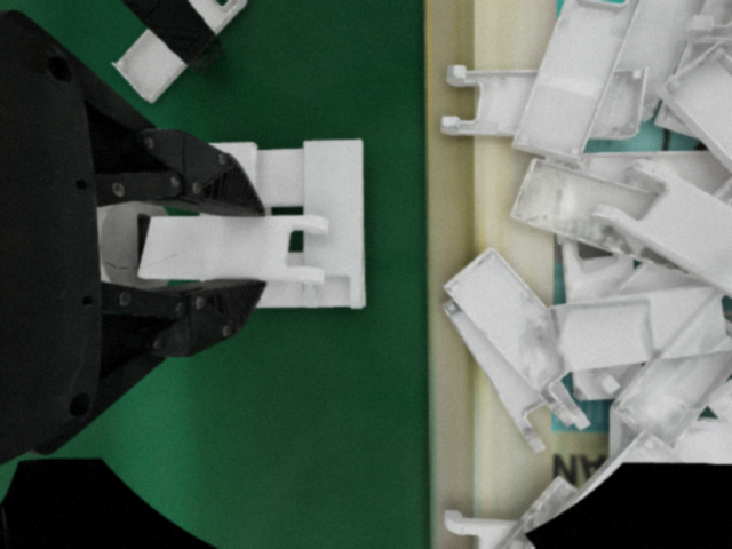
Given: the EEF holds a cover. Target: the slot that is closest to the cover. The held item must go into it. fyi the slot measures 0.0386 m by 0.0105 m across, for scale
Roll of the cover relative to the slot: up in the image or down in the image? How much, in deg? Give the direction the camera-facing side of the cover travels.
18.0° up

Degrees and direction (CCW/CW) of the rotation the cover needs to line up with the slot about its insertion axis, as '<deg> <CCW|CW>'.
18.0 CCW

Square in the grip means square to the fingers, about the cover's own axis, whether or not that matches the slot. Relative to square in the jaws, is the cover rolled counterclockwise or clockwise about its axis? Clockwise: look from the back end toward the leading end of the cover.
clockwise

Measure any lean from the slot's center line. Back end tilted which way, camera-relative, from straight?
Toward the camera.

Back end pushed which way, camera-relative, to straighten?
Away from the camera.
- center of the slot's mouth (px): (144, 246)
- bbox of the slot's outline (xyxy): [137, 213, 151, 278]
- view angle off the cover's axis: 49.9°
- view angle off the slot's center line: 51.3°
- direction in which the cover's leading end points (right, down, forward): [-0.99, -0.02, 0.12]
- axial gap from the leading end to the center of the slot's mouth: 2.7 mm
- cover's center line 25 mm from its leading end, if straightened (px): (188, 248)
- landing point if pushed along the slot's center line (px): (144, 248)
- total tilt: 1.9°
